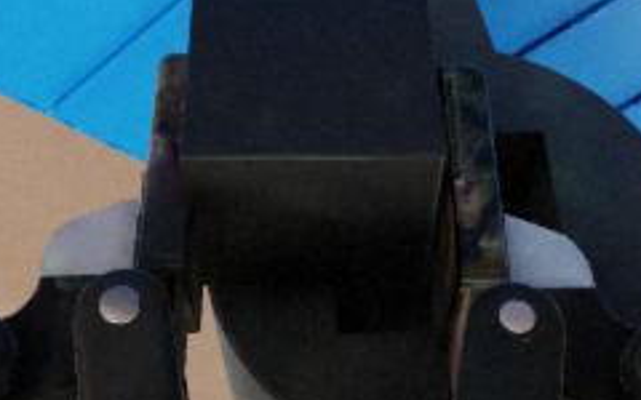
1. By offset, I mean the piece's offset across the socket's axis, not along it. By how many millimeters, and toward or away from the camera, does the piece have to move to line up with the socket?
3.9 mm toward the camera.
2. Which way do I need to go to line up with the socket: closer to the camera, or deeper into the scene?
Closer to the camera.
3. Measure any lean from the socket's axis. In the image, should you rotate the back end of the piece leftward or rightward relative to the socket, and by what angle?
Leftward, 2°
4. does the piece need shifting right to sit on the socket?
yes
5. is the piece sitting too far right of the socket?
no
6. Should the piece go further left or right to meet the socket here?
right
